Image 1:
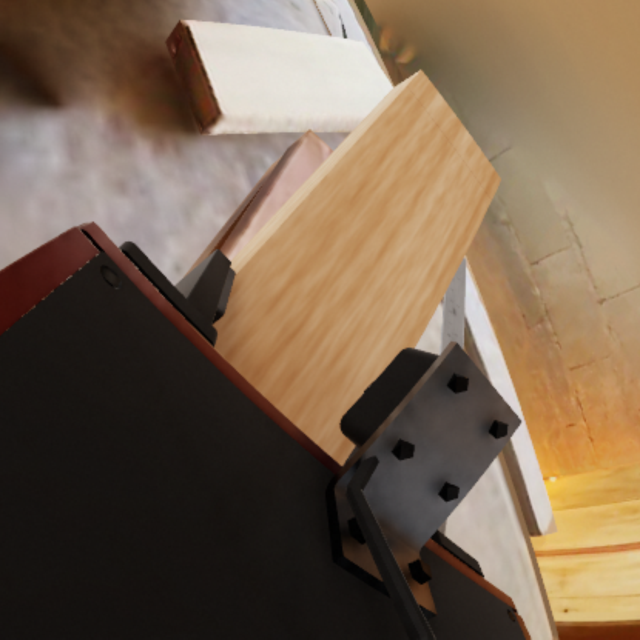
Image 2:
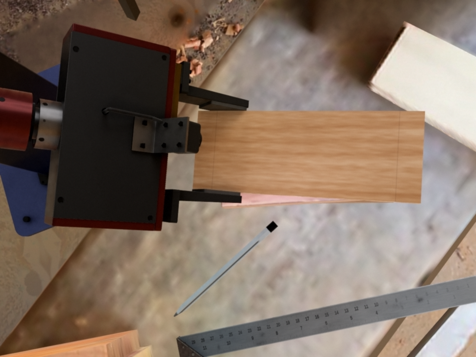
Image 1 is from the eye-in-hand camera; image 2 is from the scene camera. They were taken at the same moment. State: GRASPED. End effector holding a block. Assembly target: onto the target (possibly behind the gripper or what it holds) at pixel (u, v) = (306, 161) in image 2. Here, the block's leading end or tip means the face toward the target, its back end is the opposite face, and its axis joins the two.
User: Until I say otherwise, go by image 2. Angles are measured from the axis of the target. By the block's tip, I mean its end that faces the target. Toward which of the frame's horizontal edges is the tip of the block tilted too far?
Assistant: Toward the top edge
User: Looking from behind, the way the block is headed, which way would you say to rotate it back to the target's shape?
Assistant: Counterclockwise.
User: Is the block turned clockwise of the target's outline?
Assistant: Yes.
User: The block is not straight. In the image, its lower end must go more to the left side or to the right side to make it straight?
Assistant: left
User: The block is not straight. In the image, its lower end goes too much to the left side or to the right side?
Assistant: right
